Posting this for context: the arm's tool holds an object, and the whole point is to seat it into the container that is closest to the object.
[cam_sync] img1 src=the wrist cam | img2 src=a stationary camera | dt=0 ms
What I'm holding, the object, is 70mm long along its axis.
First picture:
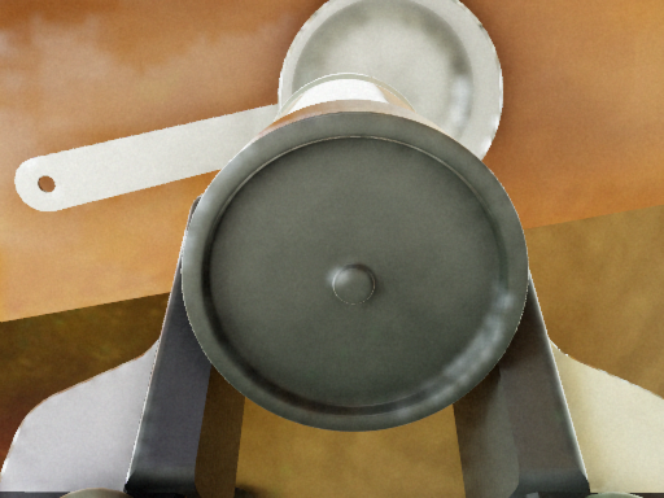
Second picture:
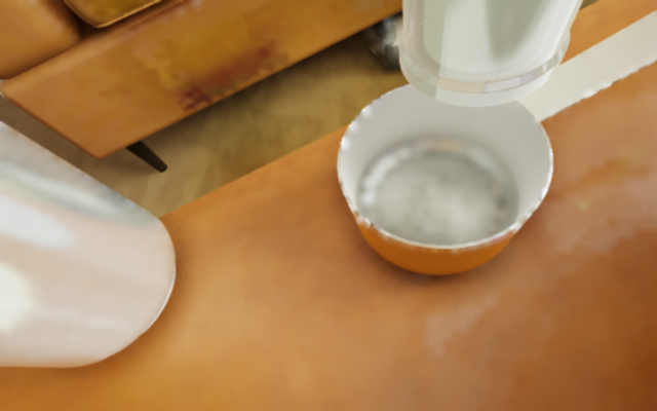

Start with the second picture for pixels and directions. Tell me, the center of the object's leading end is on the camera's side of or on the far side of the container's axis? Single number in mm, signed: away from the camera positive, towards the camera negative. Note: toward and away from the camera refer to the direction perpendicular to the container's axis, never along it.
+13
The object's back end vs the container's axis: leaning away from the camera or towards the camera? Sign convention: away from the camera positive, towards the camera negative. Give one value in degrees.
0
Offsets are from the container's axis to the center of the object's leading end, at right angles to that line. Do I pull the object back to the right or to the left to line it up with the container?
left
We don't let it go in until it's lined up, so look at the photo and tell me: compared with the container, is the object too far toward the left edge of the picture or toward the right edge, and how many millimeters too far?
Toward the right edge, 5 mm
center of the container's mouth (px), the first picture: (390, 103)
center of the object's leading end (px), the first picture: (346, 154)
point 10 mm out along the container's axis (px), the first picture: (394, 107)
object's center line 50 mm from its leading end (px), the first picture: (350, 225)
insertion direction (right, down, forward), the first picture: [0.01, -0.34, 0.94]
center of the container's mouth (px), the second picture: (436, 152)
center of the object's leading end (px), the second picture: (475, 51)
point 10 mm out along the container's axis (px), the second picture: (438, 127)
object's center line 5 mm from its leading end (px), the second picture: (479, 30)
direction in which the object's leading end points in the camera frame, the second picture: [0.22, 0.46, 0.86]
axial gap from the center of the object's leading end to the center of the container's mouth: 21 mm
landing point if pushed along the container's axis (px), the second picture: (463, 116)
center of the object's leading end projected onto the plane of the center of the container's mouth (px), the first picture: (345, 140)
